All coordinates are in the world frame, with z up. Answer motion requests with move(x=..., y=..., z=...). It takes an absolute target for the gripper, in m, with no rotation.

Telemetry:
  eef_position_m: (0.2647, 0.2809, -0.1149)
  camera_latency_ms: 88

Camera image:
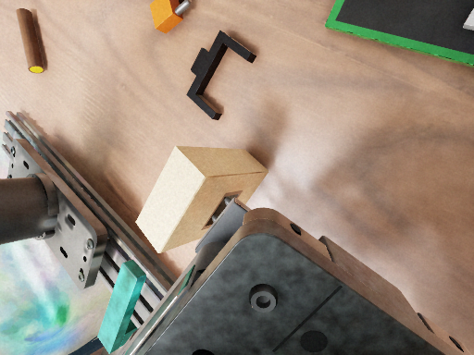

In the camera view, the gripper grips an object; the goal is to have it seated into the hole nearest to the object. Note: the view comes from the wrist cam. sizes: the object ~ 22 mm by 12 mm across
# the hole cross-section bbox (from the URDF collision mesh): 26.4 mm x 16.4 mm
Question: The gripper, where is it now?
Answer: (0.2647, 0.2809, -0.1149)
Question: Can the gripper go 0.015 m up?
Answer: move(x=0.2647, y=0.2809, z=-0.0999)
